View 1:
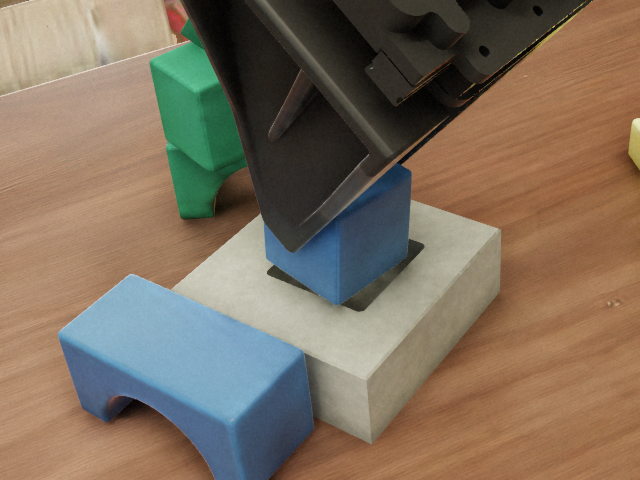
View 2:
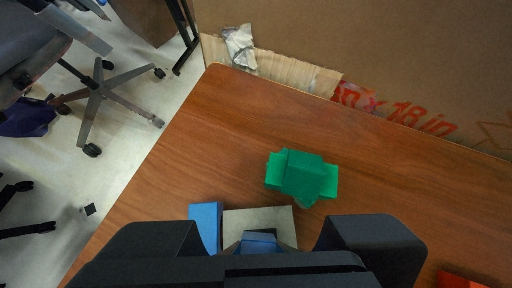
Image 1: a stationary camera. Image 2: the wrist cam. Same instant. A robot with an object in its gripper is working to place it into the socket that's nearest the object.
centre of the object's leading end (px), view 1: [336, 258]
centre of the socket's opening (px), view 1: [346, 259]
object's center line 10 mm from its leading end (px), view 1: [336, 230]
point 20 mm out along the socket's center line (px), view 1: [340, 201]
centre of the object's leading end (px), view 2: [257, 249]
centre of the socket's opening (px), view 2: [261, 248]
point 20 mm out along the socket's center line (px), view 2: [261, 254]
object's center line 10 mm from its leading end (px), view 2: [257, 253]
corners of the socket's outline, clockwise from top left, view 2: [242, 230], [277, 227], [281, 268], [244, 271]
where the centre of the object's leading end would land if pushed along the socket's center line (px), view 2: [257, 248]
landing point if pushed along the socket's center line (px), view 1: [337, 266]
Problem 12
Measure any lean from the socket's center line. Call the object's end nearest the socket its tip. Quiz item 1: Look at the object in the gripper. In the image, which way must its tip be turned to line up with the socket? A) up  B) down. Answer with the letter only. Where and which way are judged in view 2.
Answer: B
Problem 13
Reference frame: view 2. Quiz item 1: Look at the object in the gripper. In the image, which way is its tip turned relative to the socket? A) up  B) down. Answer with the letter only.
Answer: A
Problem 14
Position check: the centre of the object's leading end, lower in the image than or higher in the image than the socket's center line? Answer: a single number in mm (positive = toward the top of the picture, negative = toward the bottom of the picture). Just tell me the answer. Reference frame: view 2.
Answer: 0.0
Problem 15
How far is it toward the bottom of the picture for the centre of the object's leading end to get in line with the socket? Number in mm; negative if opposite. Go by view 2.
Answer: 0.0
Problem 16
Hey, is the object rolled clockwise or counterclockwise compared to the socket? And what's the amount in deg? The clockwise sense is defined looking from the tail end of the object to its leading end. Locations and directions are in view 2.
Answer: clockwise, 9 deg
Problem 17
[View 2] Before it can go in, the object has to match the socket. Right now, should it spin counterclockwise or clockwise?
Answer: counterclockwise
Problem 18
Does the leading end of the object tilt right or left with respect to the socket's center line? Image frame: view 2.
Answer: left
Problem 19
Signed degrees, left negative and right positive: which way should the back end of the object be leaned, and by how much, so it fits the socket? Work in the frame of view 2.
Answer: -2°
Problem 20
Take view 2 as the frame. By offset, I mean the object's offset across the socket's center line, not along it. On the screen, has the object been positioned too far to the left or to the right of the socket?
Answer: It has been positioned too far to the left.
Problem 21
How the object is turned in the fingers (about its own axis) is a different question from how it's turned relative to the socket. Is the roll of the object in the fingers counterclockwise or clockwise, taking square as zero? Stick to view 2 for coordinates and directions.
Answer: clockwise
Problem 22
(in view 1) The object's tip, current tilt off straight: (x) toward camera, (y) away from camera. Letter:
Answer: y
